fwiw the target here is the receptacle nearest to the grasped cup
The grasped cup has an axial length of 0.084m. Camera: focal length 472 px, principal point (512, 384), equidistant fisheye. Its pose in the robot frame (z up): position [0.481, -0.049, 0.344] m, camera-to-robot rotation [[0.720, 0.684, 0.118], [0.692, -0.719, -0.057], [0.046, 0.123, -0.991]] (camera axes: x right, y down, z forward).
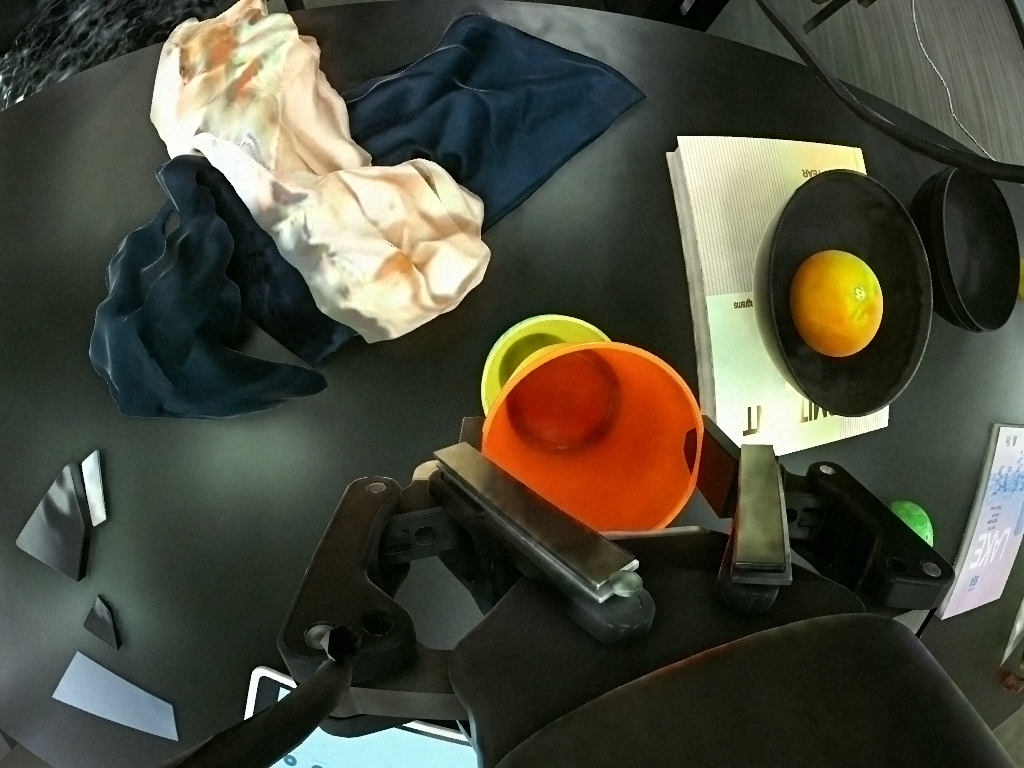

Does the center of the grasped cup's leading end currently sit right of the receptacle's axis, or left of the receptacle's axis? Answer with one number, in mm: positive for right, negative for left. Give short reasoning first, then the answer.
Leading end at (563, 399), receptacle at (556, 391)
Gap along the axis ≈ 9.4 mm
Pushed straight in, it lands at (560, 396)
Its miss has a component of 4.0 px right
Scale that way ≈ 1.91 px/mm
Offset = 4.0 / 1.91 = 2.1 mm
Final answer: 2.1
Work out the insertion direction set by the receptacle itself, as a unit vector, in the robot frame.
[0.00, 0.00, -1.00]
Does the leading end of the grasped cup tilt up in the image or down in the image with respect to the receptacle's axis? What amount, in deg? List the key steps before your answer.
Leading end at (563, 399)
50 mm back along its center line: (579, 429)
If it were straight, that would be at (582, 418)
The difference has a component of 10.3 px down in the image
At about 2.48 px/mm, that's 10.3 / 2.48 = 4.2 mm
Its tail end leans asin(4.2 / 50) = 5° that way, so its leading end points up in the image
Final answer: 5 degrees up
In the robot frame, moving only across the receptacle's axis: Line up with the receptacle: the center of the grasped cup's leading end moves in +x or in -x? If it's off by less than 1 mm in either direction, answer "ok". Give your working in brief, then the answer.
Move right ≈ -2.1 mm, along [0.72, 0.69, 0.00]
Move down in the image ≈ -2.9 mm, along [0.69, -0.72, 0.00]
x: -2.1 × 0.72 + -2.9 × 0.69 = -3.5 mm
Final answer: -x
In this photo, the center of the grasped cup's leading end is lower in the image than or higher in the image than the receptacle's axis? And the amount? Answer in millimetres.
2.9 mm lower
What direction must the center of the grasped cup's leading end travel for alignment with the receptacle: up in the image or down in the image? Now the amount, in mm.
2.9 mm up
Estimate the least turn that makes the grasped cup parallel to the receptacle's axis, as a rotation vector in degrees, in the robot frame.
[-4, -3, 0]
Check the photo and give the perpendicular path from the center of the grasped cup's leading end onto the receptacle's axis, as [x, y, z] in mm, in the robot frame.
[-3.5, 0.6, 0.0]
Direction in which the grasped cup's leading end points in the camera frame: [-0.03, -0.20, 0.98]
